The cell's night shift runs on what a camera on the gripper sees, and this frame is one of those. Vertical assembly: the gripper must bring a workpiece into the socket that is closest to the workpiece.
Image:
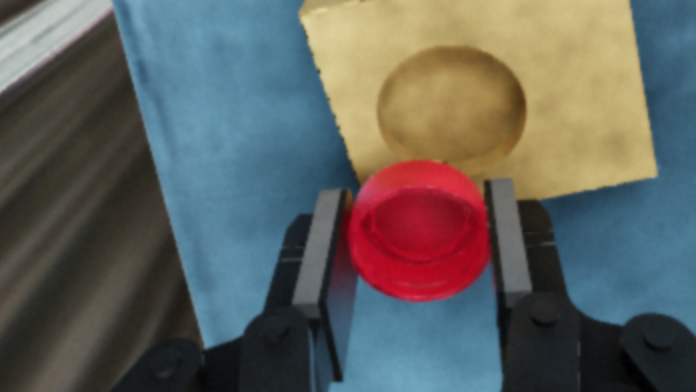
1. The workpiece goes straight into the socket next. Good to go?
Not yet. Move the workpiece 7.2 mm to the right and 23.2 mm nearer to the camera. Then push it straight in.

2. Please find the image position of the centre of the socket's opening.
[451, 114]

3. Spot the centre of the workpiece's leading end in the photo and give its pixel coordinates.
[420, 213]

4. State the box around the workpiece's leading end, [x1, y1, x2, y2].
[353, 156, 486, 265]

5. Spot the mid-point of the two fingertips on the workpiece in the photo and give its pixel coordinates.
[420, 232]

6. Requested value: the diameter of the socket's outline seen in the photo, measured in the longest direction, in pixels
150

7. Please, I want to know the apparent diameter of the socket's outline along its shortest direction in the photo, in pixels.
132

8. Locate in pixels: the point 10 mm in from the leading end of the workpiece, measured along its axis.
[419, 240]

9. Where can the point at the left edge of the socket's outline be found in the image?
[376, 113]

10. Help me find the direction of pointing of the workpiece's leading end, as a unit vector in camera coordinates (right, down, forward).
[0.01, -0.40, 0.91]

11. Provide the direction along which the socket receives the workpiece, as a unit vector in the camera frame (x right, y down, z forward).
[0.03, -0.39, 0.92]

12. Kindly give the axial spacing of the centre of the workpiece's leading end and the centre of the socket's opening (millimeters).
7.4

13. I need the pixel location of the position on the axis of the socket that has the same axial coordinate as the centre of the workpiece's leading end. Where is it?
[451, 130]

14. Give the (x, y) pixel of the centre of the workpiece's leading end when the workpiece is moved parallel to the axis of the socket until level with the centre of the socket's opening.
[420, 195]

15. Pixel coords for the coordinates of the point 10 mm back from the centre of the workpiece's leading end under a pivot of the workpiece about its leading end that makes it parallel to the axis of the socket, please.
[418, 240]

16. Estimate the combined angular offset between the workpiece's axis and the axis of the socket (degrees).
1
